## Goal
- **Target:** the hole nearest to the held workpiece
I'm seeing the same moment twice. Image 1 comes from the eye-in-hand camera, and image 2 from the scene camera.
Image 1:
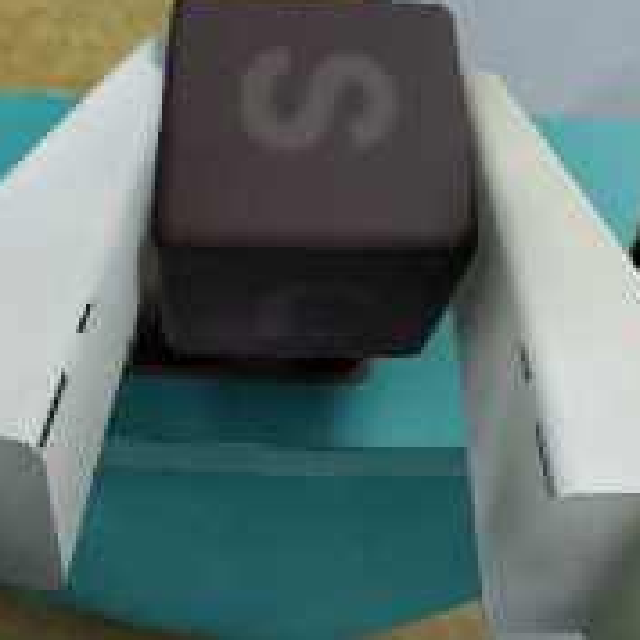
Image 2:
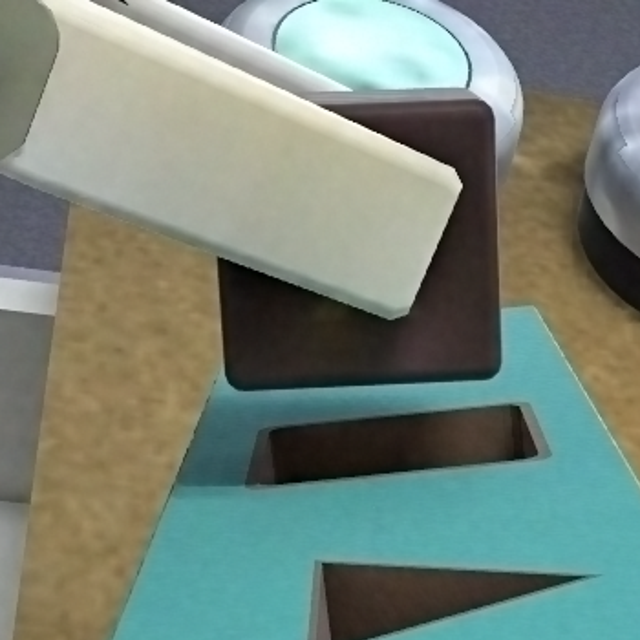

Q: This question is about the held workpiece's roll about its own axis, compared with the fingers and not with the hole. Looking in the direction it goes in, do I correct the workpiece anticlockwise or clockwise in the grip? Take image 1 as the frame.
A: clockwise
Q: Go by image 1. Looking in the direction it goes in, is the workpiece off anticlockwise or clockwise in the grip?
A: anticlockwise
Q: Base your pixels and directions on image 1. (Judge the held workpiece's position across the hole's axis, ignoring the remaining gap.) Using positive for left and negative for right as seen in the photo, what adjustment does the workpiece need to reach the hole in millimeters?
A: +7 mm
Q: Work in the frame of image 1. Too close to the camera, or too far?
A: Too close.
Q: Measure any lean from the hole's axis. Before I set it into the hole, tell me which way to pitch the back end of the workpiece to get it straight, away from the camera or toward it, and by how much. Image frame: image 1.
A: Toward the camera by 3°
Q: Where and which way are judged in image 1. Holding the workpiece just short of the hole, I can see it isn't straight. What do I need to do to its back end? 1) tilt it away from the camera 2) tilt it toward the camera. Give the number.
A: 2
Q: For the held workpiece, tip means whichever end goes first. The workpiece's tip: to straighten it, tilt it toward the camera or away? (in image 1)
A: Away, by 3°.
